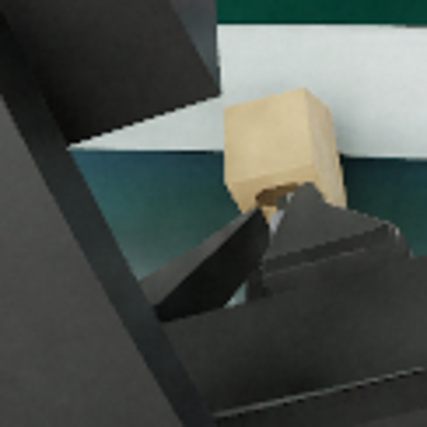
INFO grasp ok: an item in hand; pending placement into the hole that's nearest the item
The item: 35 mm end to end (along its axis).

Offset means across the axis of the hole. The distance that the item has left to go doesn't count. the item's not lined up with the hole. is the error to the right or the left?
to the right
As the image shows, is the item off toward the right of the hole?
Yes
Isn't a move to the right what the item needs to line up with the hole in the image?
No
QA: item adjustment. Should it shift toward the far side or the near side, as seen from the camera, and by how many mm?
Far side, 3.5 mm
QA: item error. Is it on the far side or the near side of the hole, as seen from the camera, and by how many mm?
Near side, 3.5 mm
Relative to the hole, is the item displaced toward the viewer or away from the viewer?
Toward the viewer
